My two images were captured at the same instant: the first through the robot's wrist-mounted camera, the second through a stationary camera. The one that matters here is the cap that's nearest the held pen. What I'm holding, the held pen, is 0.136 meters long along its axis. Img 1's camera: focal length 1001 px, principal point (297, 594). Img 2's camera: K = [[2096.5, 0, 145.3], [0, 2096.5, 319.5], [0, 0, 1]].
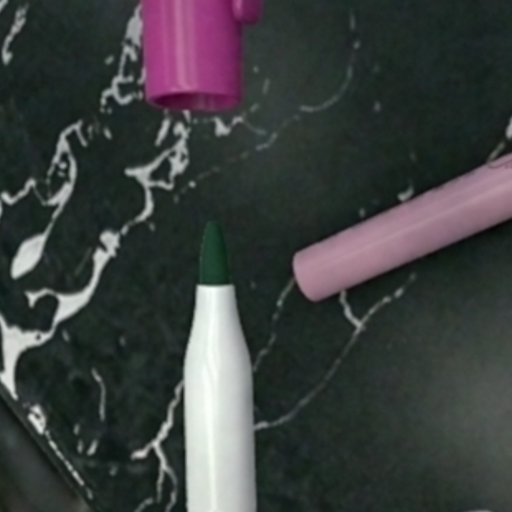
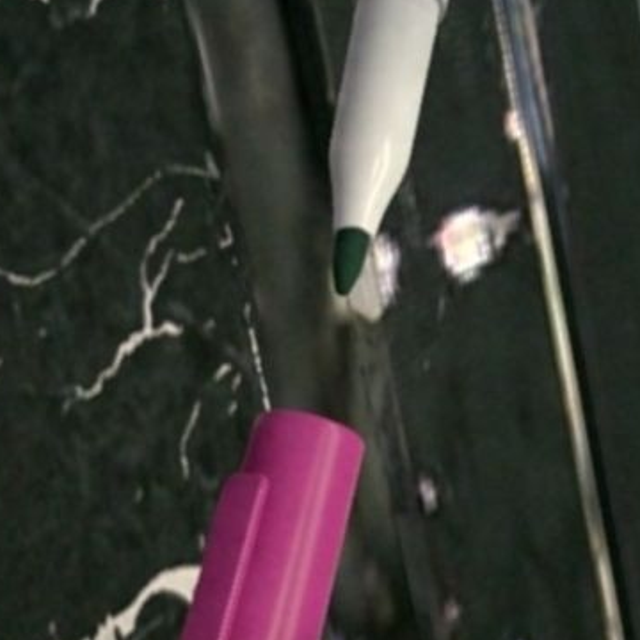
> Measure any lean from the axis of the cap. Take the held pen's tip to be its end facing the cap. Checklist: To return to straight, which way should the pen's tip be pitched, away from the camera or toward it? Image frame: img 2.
The tip should be pitched 8° away from the camera.
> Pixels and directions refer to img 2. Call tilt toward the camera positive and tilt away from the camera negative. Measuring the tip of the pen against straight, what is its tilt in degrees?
+8°
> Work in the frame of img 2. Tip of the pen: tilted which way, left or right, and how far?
3° to the right
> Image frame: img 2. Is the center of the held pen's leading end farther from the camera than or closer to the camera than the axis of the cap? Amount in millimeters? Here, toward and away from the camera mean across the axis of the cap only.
4.4 mm closer
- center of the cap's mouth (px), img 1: (194, 101)
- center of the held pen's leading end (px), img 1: (213, 221)
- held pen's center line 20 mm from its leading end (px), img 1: (218, 397)
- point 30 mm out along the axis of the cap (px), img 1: (204, 374)
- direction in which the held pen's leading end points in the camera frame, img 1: [0.00, -0.91, -0.42]
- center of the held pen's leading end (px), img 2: (341, 295)
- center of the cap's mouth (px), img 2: (309, 432)
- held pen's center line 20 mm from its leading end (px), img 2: (374, 128)
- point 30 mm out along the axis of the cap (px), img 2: (379, 160)
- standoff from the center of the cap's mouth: 12.9 mm
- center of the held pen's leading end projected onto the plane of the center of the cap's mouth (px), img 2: (310, 417)
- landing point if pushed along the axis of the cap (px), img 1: (209, 94)
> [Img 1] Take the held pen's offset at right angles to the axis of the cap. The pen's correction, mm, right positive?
-1.7 mm
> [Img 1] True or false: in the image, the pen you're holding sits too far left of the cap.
False
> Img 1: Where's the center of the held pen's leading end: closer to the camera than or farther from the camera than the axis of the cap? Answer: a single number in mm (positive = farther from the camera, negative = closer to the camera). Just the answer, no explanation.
-4.1
